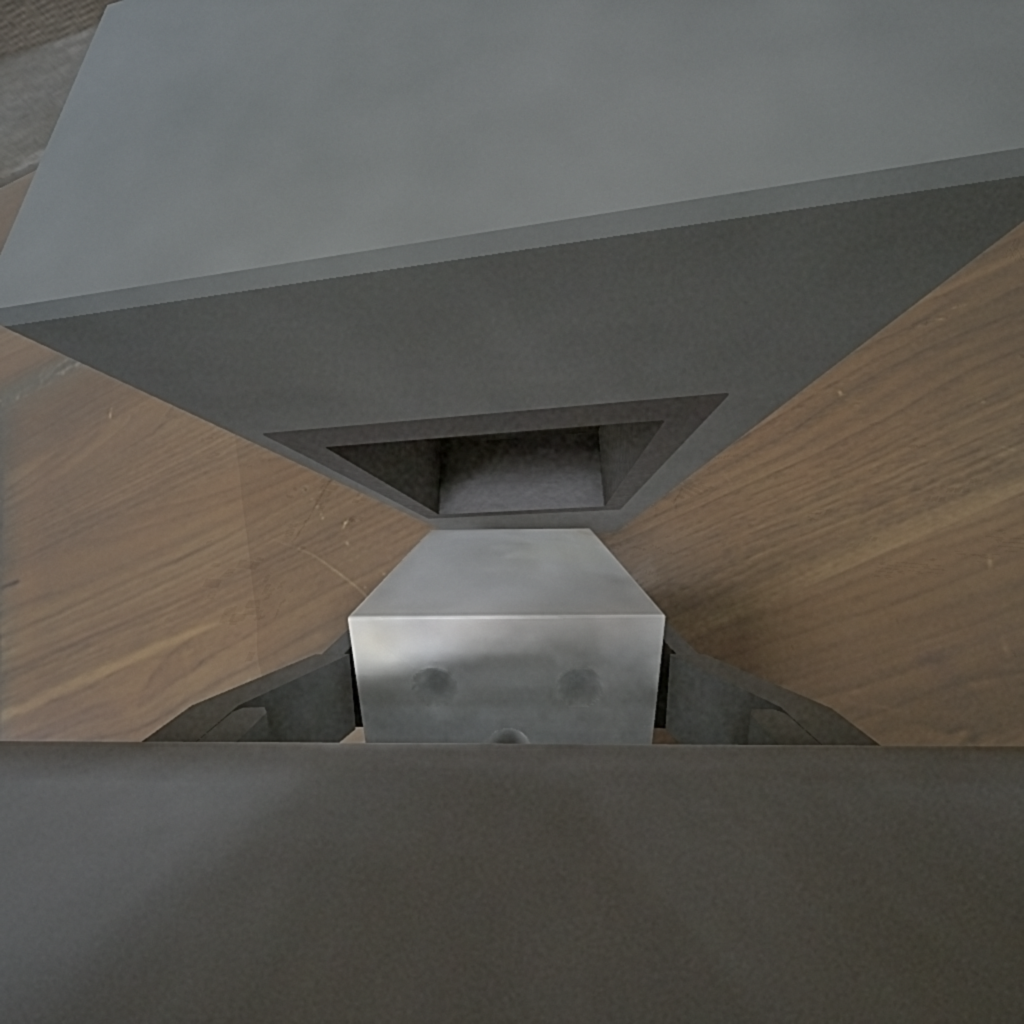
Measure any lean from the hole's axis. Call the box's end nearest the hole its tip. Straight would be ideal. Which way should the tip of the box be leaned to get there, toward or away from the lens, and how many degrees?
Away from the lens, 25°
